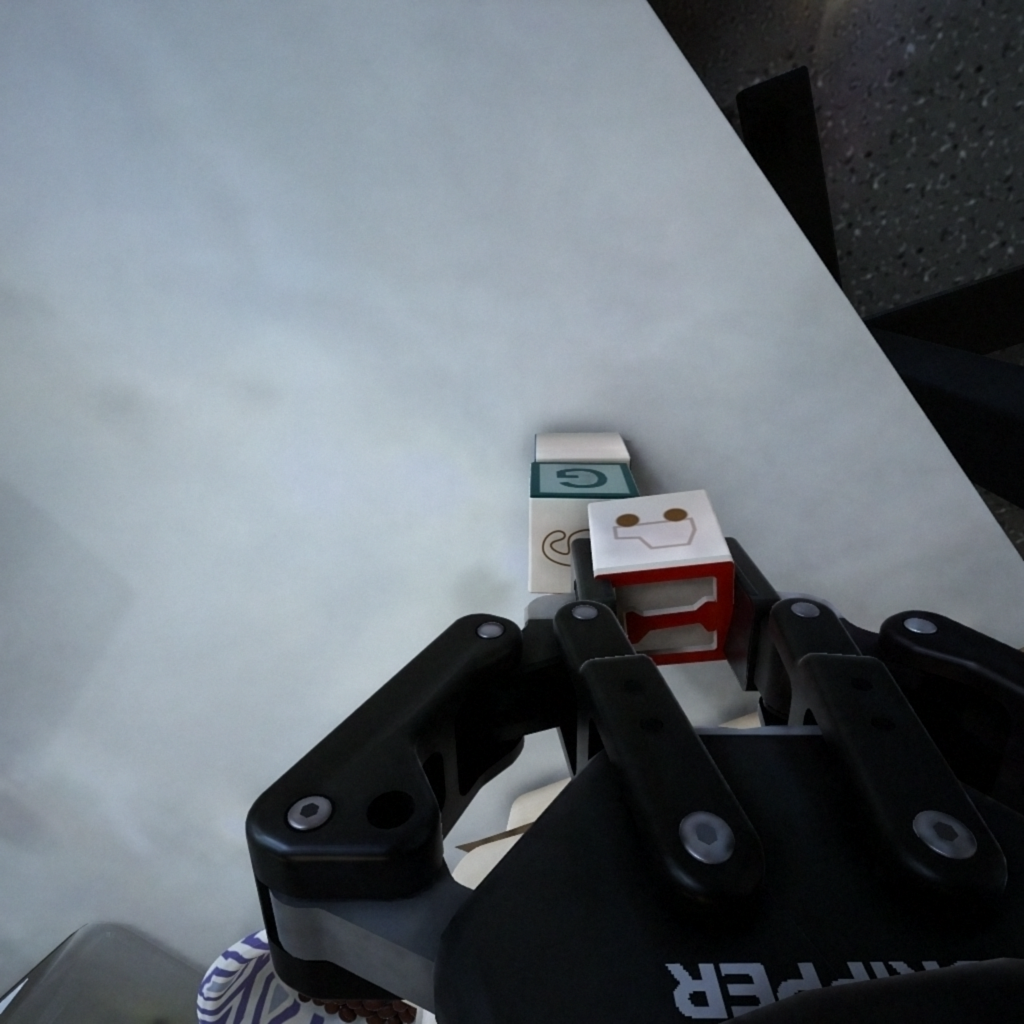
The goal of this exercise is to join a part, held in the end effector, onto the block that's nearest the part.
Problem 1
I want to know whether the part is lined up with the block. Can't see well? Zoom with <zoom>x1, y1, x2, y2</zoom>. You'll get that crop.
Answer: <zoom>420, 290, 900, 770</zoom>
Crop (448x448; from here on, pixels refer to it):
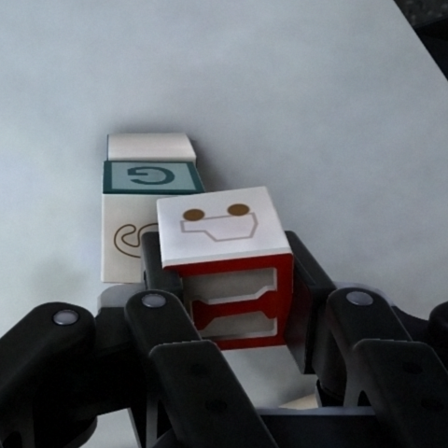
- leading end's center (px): (214, 234)
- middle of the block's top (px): (152, 240)
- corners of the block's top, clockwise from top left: (101, 192), (208, 193), (200, 286), (100, 284)
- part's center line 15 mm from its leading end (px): (221, 268)
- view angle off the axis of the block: 26°
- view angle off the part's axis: 37°
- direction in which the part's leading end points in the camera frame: [0.05, -0.55, 0.83]
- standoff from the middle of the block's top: 3.6 mm
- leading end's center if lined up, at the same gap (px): (153, 246)
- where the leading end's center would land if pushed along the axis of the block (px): (212, 229)
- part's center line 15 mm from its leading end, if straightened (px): (223, 259)
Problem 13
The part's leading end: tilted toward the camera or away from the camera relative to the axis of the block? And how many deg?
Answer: toward, 10°
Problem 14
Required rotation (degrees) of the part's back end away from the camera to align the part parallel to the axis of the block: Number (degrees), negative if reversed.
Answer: -10
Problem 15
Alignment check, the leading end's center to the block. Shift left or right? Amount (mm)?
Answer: left, 17.5 mm
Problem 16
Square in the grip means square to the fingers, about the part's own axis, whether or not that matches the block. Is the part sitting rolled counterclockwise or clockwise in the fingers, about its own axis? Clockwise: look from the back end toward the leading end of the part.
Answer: counterclockwise
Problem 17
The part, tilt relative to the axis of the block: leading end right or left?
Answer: right
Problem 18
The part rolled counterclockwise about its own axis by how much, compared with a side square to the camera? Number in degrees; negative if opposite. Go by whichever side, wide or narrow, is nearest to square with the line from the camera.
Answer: -6
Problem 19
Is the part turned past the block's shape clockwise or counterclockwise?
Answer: counterclockwise
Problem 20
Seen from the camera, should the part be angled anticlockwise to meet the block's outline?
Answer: No
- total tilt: 11°
